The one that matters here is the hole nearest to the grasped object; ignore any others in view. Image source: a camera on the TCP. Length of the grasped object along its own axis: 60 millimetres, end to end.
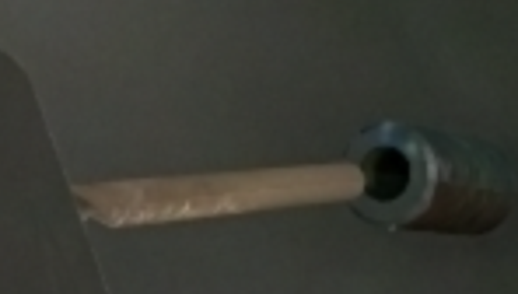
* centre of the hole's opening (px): (384, 173)
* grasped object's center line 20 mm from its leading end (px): (200, 196)
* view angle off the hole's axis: 23.1°
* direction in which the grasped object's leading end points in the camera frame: [0.45, 0.08, 0.89]
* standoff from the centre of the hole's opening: 0.8 mm
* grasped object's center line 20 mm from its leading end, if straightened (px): (197, 159)
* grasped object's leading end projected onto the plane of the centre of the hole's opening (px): (353, 181)
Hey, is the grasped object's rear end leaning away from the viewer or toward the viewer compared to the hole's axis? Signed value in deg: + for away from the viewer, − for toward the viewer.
-1.4
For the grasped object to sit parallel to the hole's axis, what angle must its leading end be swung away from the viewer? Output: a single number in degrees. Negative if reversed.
-1.4
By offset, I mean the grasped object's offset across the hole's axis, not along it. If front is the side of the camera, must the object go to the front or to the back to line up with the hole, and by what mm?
To the front, 1.9 mm.
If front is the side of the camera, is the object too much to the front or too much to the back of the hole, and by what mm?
Too much to the back, 1.9 mm.
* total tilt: 5.6°
